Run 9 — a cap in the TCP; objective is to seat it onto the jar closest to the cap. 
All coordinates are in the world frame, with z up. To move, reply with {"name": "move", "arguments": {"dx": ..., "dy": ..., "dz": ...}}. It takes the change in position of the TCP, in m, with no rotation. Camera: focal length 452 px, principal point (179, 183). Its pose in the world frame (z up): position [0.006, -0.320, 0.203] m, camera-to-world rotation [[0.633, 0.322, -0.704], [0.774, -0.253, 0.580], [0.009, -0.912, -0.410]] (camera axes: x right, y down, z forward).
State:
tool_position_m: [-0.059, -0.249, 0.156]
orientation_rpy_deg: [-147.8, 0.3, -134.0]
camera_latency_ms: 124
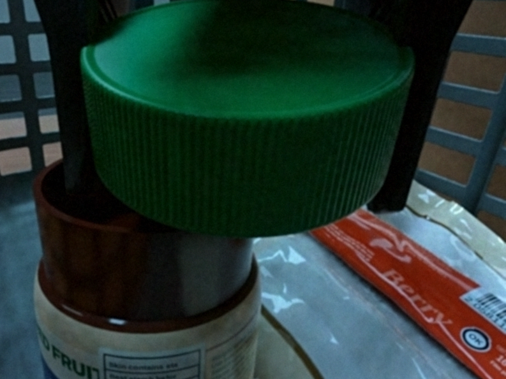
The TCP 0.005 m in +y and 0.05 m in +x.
{"name": "move", "arguments": {"dx": 0.050, "dy": 0.005, "dz": 0.000}}

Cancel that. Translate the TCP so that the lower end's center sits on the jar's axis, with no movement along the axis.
{"name": "move", "arguments": {"dx": -0.019, "dy": -0.013, "dz": 0.000}}
